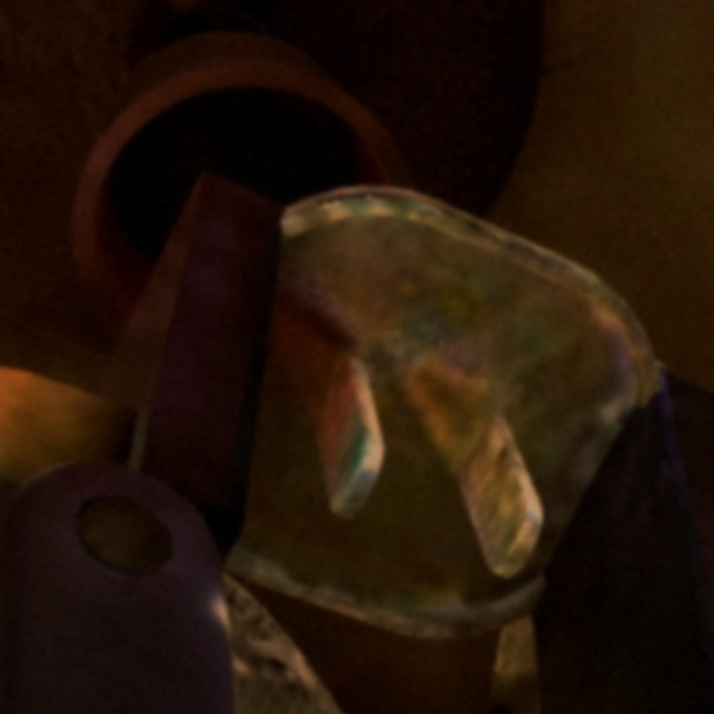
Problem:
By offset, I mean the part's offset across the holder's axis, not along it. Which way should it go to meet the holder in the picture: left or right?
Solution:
Left

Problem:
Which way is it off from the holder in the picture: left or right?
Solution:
Right

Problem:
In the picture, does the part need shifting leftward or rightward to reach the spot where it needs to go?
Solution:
It needs shifting leftward.

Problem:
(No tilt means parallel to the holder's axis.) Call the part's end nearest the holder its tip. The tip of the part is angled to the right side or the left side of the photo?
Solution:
It is angled to the right side.

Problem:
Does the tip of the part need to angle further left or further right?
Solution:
Further left

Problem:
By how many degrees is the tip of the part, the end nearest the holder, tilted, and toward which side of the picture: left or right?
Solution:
2° to the right

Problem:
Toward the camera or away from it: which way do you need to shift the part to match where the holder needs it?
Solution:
Toward

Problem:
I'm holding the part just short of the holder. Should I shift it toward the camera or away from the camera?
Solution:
I should shift it toward the camera.

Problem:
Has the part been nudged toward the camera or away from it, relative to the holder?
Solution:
Away from it
